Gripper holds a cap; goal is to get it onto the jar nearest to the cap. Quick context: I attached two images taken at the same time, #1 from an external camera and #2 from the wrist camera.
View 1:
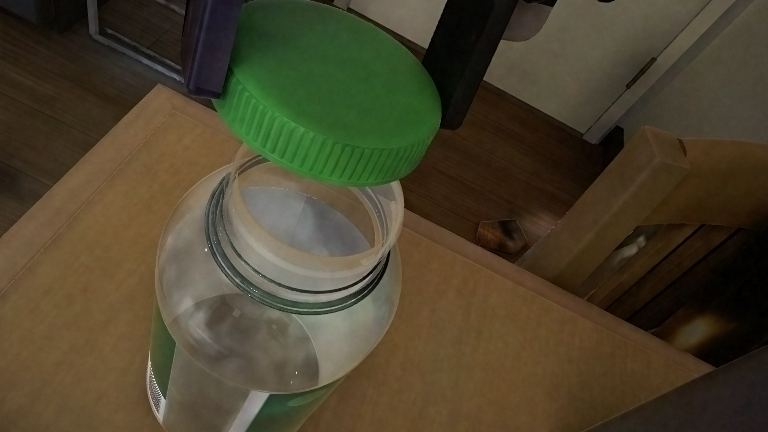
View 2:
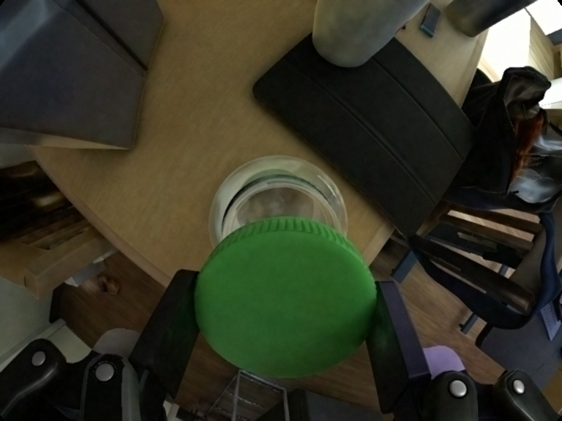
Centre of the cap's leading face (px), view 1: (324,101)
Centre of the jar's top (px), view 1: (323,183)
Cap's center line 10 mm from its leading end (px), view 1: (336,71)
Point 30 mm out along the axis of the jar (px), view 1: (359,105)
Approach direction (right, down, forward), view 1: [-0.36, 0.55, 0.75]
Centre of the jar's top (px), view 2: (282,245)
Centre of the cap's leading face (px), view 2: (285,300)
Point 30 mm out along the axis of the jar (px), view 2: (288,274)
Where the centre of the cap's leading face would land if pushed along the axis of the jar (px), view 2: (282,283)
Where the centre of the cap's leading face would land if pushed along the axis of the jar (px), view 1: (309,138)
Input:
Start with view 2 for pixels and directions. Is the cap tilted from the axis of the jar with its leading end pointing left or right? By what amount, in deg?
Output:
Right, 5 deg
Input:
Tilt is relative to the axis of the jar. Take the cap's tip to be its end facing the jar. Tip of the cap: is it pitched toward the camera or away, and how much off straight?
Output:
Toward, 5°
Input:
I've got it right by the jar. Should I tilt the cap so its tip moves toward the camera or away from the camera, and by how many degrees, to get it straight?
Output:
Tip away from the camera, 5°
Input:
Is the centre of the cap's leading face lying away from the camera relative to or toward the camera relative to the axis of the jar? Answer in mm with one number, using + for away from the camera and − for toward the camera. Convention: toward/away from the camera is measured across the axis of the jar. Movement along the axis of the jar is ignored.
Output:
15.8
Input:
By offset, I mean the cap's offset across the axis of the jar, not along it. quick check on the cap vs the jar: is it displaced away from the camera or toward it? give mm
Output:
away from the camera, 15.8 mm
